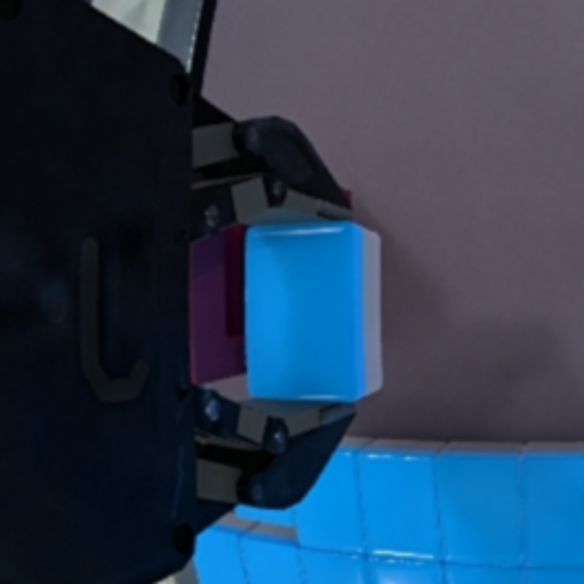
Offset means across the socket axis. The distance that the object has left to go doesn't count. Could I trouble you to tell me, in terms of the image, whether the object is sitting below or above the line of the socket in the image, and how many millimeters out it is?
Below, 17.5 mm
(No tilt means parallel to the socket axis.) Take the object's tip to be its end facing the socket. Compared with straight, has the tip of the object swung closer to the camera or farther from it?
closer
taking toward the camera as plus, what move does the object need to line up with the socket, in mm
-5.3 mm
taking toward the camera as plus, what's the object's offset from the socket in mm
+5.3 mm
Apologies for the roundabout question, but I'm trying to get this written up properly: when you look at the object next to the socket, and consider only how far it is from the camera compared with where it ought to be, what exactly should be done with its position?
Move it farther from the camera
